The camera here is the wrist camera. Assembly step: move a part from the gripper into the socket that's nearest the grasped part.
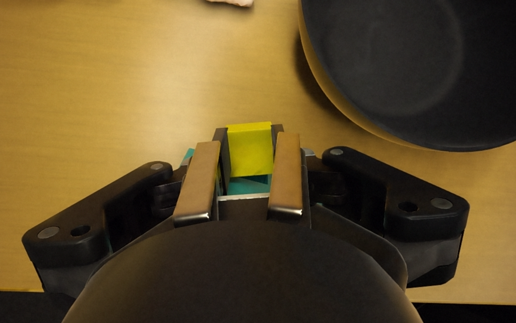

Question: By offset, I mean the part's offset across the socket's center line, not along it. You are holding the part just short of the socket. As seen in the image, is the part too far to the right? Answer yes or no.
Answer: Yes
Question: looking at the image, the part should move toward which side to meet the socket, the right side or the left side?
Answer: the left side
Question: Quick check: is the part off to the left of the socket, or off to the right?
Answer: It's off to the right.
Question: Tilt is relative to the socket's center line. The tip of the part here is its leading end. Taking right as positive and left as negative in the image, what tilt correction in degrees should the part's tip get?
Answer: -20°
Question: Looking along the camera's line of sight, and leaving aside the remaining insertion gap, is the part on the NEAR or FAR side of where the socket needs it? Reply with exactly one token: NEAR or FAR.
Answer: NEAR
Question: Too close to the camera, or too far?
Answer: Too close.
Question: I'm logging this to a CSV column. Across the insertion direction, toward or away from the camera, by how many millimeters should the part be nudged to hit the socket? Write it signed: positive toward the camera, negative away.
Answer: -11
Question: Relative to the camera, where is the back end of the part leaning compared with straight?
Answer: Away from the camera
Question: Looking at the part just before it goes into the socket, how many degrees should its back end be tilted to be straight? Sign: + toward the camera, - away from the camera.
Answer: +2°
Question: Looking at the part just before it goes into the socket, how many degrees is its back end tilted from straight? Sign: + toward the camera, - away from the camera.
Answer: -2°
